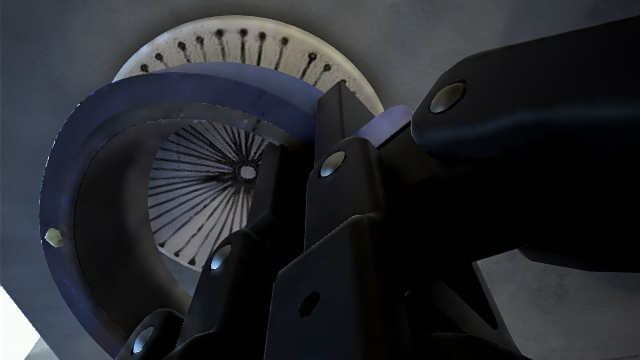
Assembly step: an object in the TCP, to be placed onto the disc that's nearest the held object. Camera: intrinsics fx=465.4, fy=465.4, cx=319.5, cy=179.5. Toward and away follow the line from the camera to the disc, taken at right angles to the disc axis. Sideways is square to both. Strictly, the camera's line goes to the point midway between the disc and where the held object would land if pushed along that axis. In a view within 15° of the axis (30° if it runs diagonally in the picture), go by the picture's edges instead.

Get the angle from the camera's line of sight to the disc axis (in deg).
31 degrees
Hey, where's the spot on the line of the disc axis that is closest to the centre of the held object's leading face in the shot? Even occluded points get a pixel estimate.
(230,218)
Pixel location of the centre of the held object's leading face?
(235,221)
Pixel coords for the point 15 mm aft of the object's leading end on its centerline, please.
(215,243)
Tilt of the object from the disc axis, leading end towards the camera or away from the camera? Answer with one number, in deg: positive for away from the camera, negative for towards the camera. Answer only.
7
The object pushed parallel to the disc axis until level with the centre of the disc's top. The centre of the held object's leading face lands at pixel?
(250,175)
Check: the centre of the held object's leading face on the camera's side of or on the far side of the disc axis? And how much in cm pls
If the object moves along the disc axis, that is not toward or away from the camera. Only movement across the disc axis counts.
Far side, 0.04 cm
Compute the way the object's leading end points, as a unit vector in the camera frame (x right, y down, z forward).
[0.19, -0.33, 0.93]
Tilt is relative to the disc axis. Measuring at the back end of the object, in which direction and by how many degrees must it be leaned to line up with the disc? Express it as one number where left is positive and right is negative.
-12°
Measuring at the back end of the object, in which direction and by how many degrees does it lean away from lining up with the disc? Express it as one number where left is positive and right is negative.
+12°
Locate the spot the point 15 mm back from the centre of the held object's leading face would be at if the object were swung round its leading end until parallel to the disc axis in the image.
(225,252)
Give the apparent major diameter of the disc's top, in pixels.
303 px
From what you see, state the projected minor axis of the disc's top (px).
260 px
